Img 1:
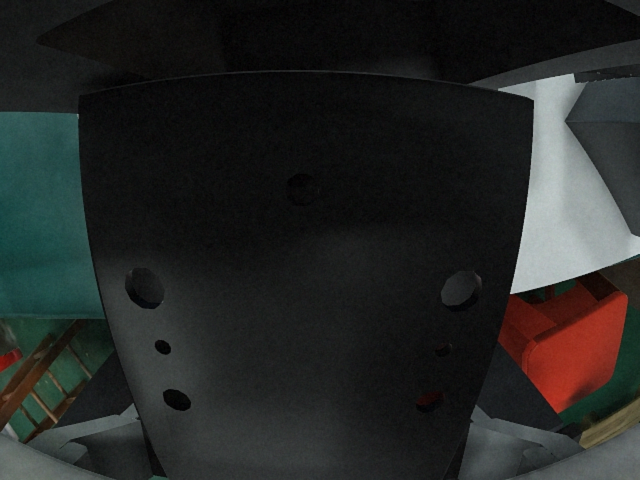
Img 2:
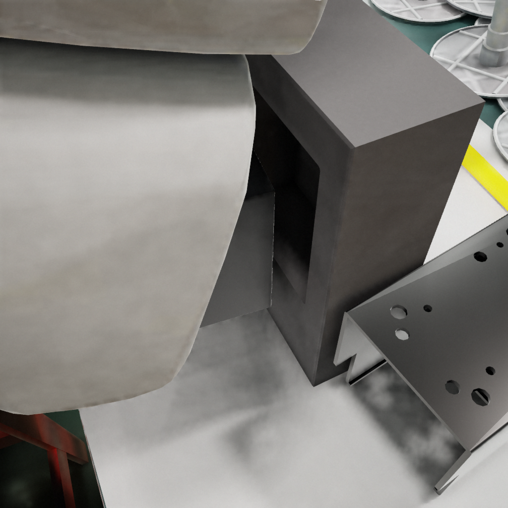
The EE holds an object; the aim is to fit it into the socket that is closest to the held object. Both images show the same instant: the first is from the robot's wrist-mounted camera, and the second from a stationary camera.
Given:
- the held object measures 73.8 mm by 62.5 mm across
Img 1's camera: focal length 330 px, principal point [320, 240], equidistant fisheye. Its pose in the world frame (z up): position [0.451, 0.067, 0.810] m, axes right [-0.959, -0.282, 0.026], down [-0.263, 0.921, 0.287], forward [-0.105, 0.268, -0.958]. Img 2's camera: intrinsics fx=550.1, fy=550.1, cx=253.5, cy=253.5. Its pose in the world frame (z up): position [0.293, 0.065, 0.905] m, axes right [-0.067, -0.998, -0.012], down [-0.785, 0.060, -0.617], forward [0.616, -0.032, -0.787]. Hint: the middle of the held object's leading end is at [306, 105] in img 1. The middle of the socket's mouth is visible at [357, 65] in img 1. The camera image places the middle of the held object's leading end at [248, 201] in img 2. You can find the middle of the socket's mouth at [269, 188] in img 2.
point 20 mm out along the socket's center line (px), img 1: [368, 171]
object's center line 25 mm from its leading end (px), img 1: [305, 214]
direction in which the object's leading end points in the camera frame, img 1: [0.02, -0.96, -0.28]
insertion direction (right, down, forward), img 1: [-0.10, -0.95, -0.29]
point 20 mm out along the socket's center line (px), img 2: [223, 205]
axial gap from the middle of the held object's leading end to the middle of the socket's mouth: 5.1 mm
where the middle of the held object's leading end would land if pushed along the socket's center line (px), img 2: [259, 198]
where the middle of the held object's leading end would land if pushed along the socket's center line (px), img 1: [304, 83]
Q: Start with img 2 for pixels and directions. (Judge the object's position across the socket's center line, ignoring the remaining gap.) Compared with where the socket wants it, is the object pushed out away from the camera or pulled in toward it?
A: Pushed out
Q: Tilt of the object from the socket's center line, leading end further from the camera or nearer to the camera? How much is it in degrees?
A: nearer, 4.4 degrees
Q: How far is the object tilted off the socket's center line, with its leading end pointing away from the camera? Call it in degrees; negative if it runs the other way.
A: -4.4
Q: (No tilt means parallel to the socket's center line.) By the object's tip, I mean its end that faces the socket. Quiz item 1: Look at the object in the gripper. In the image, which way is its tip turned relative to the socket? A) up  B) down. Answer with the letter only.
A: B
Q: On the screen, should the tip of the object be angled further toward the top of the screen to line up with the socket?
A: Yes
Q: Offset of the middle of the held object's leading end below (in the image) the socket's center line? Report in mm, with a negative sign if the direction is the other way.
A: 2.0
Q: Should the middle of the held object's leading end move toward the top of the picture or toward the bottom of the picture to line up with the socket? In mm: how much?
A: up, 2.0 mm
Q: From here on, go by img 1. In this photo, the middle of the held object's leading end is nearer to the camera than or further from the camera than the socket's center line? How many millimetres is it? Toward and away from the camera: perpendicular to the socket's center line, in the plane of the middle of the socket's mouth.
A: further, 13.8 mm
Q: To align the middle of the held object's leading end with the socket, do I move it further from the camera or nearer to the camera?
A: nearer
